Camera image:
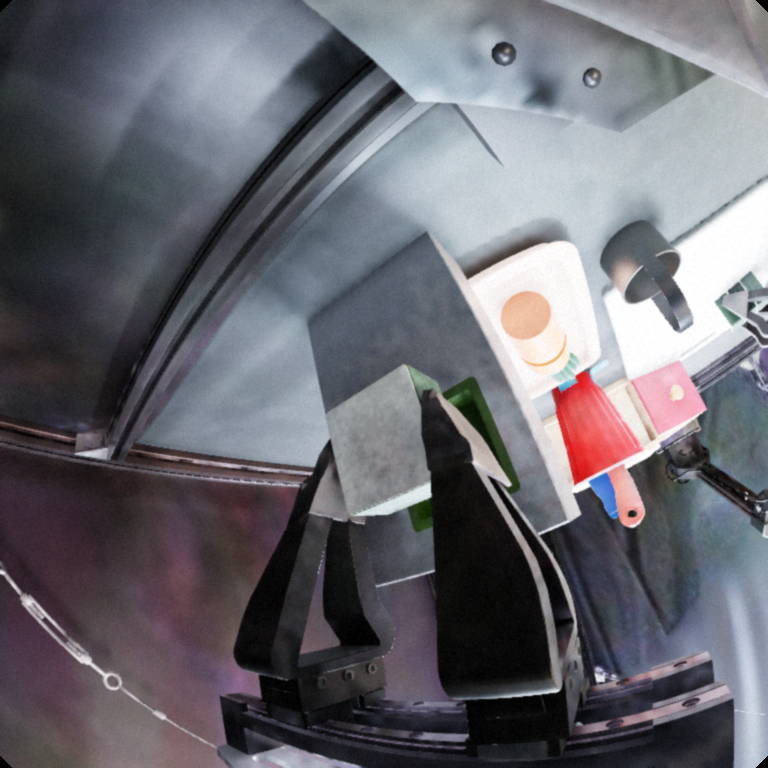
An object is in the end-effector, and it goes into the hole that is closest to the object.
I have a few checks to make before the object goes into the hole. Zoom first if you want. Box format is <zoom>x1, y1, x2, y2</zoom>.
<zoom>320, 310, 600, 590</zoom>
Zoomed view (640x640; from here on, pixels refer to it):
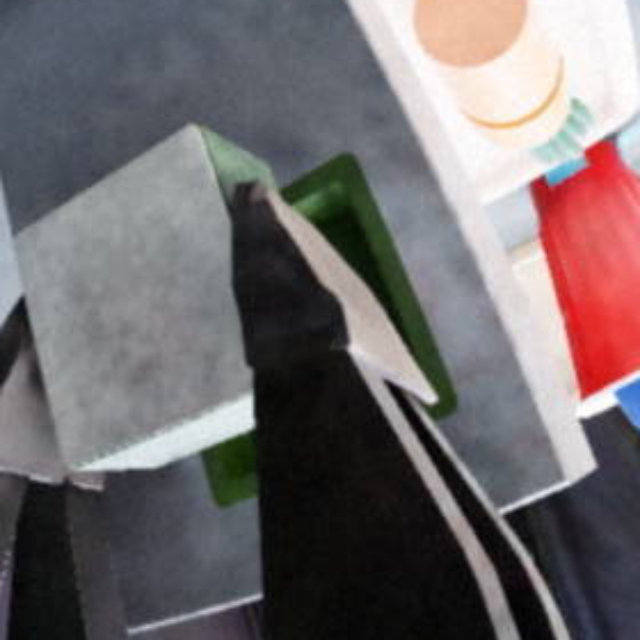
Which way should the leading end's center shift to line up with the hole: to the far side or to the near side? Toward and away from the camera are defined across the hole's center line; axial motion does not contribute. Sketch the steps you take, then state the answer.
Leading end at (210, 318), hole at (286, 332)
Gap along the axis ≈ 12.5 mm
Pushed straight in, it lands at (250, 326)
Its miss has a component of 36.7 px to the far side
Scale that way ≈ 5.31 px/mm
Offset = 36.7 / 5.31 = 6.9 mm
So: near side
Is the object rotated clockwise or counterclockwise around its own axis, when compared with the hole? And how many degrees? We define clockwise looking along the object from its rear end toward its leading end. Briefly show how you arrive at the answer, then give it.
Across its leading end, its midline runs from (177, 213) to (246, 432)
Matched to the hole, that would run from (176, 213) to (247, 432)
So it's rolled about 1° clockwise
So: clockwise, 1°
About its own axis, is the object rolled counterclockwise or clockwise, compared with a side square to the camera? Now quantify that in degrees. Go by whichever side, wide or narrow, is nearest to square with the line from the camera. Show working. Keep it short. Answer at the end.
Across its leading end, its midline runs from (177, 213) to (246, 432)
Square to the camera, that would run from (236, 200) to (183, 435)
So it's rolled about 34° counterclockwise
So: counterclockwise, 34°
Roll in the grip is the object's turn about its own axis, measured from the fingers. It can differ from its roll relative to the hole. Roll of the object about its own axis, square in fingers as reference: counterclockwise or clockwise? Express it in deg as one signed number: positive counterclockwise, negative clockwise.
4
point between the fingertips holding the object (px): (139, 246)
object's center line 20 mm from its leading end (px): (132, 300)
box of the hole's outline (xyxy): [164, 177, 431, 482]
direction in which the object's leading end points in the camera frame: [0.59, 0.26, 0.77]
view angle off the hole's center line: 27°
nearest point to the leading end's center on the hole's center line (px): (248, 324)
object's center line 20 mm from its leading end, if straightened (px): (132, 300)
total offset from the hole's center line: 6.9 mm
